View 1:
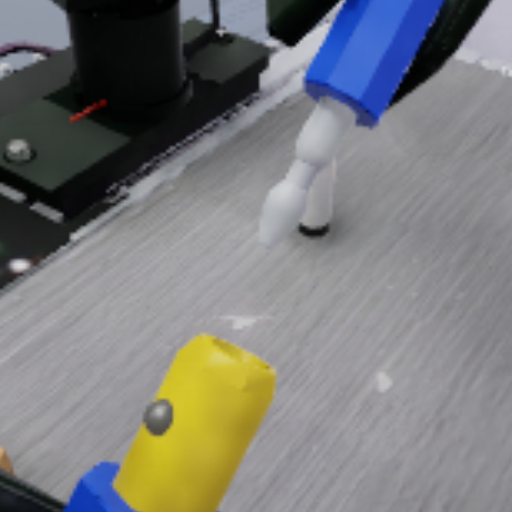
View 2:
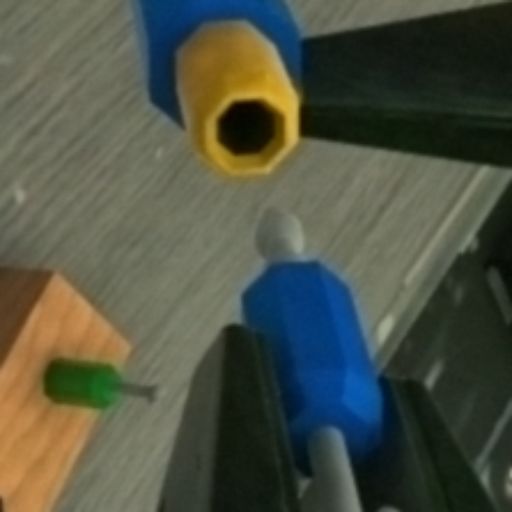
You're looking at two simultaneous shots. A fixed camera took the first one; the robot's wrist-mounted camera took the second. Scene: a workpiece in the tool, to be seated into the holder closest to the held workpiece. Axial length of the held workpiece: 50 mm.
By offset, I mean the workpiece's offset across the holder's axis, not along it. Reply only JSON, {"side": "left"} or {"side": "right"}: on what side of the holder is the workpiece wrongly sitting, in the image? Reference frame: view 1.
{"side": "left"}
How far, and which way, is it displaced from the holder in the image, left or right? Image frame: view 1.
2.7 mm left
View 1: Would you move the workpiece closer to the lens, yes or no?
Yes
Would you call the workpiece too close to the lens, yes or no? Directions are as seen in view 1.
No
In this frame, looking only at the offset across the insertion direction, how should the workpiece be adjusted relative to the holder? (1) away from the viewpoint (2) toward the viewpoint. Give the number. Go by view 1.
2
